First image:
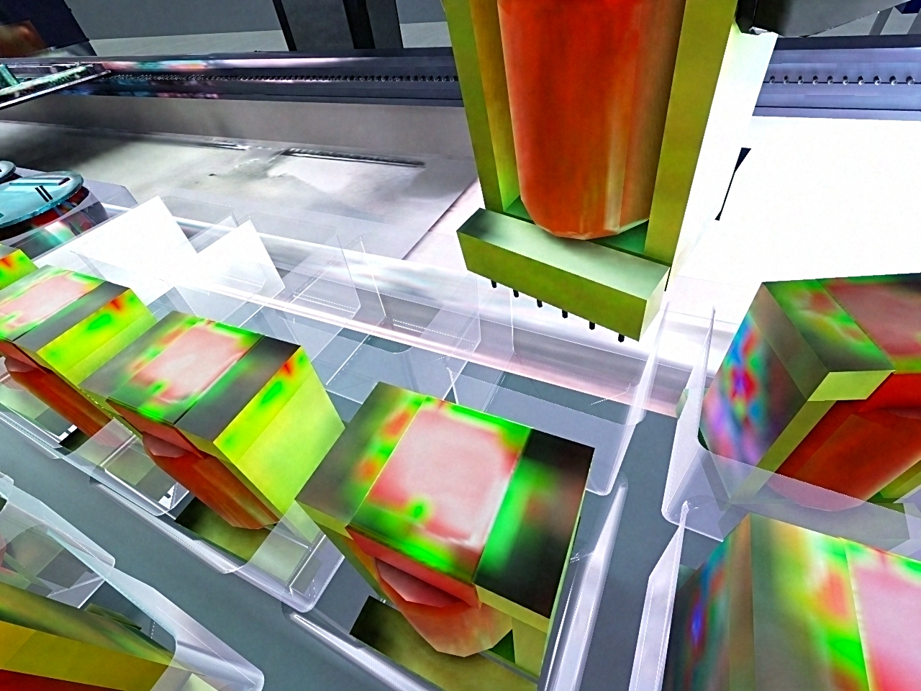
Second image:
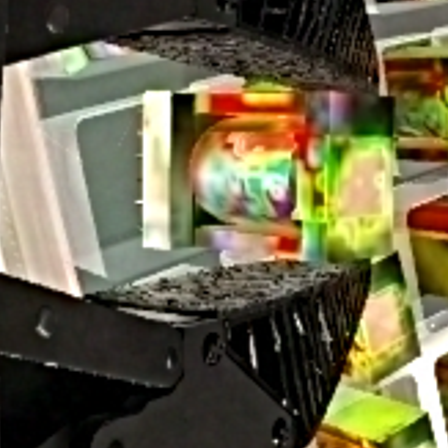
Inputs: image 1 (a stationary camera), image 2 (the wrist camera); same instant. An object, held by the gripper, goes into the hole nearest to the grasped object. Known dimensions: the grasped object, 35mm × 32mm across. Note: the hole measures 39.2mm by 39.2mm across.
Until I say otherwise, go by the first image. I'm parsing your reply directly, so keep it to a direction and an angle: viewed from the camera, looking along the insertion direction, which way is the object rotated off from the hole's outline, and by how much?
clockwise 13.8°
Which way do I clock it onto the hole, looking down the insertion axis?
Counterclockwise
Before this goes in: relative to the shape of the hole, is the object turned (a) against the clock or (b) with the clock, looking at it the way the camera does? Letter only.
b
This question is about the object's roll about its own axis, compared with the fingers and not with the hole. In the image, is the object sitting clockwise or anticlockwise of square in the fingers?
anticlockwise
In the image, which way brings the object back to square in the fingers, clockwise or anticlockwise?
clockwise
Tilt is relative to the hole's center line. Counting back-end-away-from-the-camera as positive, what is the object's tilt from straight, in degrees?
-9.6 degrees
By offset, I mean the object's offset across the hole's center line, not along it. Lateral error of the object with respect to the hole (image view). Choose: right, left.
Right
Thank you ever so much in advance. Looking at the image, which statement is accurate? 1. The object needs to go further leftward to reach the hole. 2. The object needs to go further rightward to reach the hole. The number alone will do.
1
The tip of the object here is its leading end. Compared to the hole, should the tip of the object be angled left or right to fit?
Left.
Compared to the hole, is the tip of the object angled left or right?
Right.
